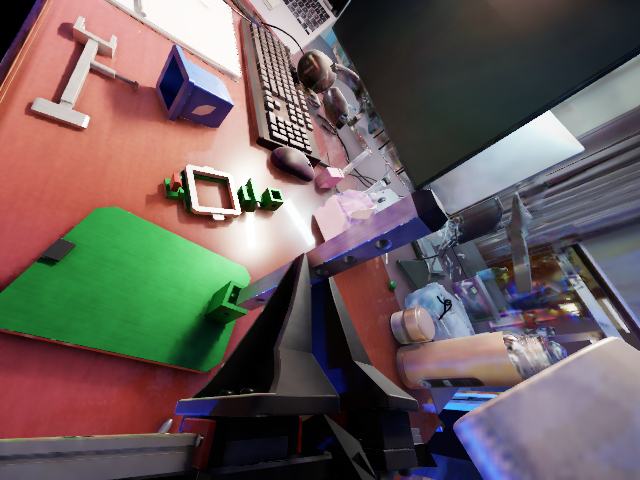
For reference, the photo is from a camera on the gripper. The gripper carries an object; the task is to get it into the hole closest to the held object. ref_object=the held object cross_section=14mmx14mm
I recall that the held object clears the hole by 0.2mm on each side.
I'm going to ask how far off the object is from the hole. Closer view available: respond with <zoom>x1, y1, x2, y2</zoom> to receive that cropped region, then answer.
<zoom>190, 280, 290, 380</zoom>
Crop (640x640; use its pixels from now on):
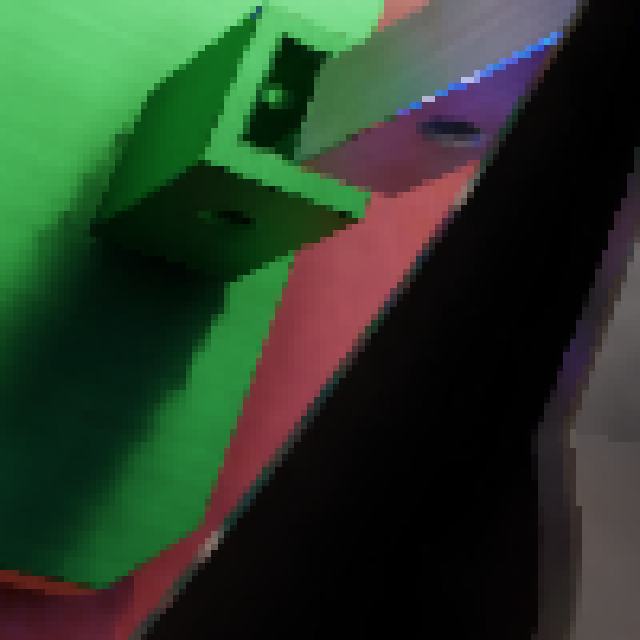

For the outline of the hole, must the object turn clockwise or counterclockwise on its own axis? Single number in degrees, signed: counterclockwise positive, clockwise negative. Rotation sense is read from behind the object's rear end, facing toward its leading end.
-4

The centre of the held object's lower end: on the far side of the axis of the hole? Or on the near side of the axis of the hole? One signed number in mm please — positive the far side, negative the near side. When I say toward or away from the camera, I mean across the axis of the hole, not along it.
-7.2

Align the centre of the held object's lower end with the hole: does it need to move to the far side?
Yes

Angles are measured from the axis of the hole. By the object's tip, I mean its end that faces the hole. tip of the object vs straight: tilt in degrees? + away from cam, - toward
-4°

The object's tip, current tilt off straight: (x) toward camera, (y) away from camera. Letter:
x

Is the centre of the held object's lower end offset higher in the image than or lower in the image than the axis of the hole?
Lower

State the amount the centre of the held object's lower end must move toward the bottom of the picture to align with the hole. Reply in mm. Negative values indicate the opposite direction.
-5.2

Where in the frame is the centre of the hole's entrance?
(313,109)

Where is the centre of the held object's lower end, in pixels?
(347,134)

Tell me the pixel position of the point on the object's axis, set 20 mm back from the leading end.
(433,92)

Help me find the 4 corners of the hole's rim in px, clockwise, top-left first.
(281,38), (380,79), (345,182), (240,142)

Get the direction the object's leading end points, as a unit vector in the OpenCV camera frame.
[-0.71, 0.41, 0.57]

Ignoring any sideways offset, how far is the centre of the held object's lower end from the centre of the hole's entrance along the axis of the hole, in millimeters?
18.3 mm

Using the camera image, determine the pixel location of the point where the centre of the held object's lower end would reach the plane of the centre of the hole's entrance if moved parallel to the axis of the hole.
(287,168)

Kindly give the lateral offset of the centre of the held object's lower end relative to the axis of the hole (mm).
8.9
